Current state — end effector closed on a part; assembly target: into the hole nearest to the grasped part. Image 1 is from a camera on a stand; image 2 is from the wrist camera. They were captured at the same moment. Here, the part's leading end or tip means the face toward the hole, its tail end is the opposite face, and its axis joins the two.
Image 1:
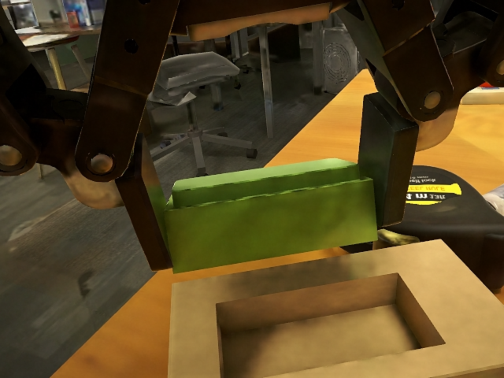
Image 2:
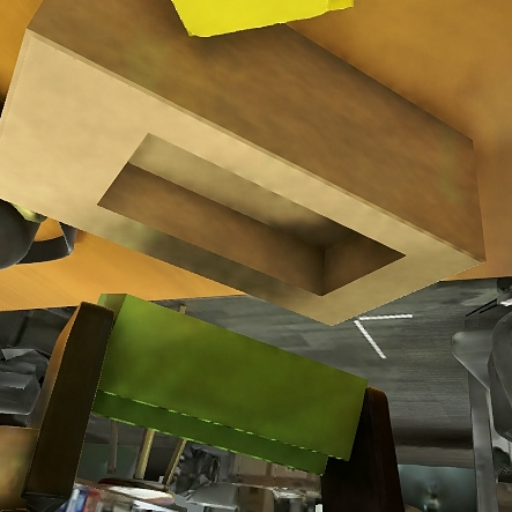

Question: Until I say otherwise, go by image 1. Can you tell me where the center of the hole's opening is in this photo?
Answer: (320, 321)
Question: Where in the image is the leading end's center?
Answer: (270, 242)
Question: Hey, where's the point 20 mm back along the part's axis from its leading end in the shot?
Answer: (262, 185)
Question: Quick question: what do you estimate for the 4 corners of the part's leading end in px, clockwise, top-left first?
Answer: (178, 245), (345, 218), (379, 240), (173, 274)
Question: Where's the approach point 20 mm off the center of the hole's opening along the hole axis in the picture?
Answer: (318, 271)
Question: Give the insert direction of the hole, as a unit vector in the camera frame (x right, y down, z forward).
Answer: [0.10, 0.88, 0.47]
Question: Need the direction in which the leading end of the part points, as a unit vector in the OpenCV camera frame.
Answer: [0.13, 0.98, 0.16]
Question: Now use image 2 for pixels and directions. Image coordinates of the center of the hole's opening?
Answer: (251, 230)
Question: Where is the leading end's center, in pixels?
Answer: (232, 335)
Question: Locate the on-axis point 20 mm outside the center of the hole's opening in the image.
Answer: (237, 311)
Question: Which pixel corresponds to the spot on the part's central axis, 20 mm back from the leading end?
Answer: (205, 416)
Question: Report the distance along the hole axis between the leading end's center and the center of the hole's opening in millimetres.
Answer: 16.2 mm
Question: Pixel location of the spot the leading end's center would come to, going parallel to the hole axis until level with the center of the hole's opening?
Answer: (242, 277)
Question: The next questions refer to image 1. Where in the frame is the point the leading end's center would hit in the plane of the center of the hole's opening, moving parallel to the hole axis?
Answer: (273, 280)
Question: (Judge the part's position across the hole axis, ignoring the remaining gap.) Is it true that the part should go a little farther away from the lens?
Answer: No
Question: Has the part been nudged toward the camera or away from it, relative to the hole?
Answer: Away from it
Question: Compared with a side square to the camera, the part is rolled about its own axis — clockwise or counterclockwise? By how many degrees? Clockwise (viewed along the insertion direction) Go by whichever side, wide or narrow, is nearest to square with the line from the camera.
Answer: Counterclockwise, 7°
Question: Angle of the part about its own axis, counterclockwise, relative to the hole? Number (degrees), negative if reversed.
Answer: 1
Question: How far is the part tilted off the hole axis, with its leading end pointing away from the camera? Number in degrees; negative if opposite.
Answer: -18
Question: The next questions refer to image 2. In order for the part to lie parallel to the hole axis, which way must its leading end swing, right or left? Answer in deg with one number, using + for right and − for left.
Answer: -8
